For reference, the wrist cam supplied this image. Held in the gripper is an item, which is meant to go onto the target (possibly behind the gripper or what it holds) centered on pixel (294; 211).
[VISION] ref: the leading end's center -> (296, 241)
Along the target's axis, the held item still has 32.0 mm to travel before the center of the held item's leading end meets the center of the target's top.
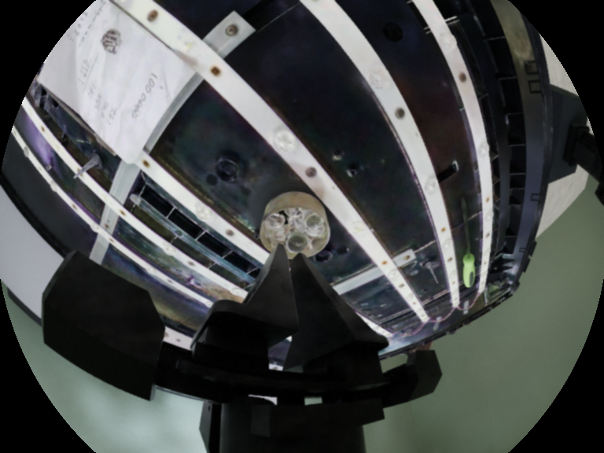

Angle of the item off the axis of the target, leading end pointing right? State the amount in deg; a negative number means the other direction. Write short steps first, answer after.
Leading end at (296, 241)
10 mm back along its center line: (298, 250)
If it were straight, that would be at (296, 253)
The difference has a component of 2.3 px right
At about 1.66 px/mm, that's 2.3 / 1.66 = 1.4 mm
Its back end leans asin(1.4 / 10) = 8° that way, so its leading end points left
So: -8
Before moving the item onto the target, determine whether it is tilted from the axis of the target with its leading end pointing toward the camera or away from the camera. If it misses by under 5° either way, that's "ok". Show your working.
If it were straight, the item would be seen about 45° from end-on
It's seen about 34° from end-on
Its back end leans 45 - 34 = 11° toward the camera, so its leading end points away from the camera
So: Away
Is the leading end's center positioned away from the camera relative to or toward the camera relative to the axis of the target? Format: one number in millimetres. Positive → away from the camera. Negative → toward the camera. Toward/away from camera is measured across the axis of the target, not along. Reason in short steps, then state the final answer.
Leading end at (296, 241), target at (294, 211)
Gap along the axis ≈ 32.0 mm
Pushed straight on, it lands at (295, 211)
Its miss has a component of 0.0 px away from the camera
Scale that way ≈ 1.06 px/mm
Offset = 0.0 / 1.06 = 0.0 mm
So: 0.0
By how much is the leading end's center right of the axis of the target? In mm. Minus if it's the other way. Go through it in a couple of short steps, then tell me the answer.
Leading end at (296, 241), target at (294, 211)
Gap along the axis ≈ 32.0 mm
Pushed straight on, it lands at (295, 211)
Its miss has a component of 1.2 px right
Scale that way ≈ 1.33 px/mm
Offset = 1.2 / 1.33 = 0.9 mm
So: 0.9
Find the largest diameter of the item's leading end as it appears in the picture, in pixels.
25 px
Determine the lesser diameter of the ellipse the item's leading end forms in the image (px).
20 px
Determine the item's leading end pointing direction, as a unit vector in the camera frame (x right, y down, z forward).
[-0.17, -0.48, 0.86]
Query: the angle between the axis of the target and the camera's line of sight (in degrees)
37°
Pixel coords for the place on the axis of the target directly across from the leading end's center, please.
(294, 241)
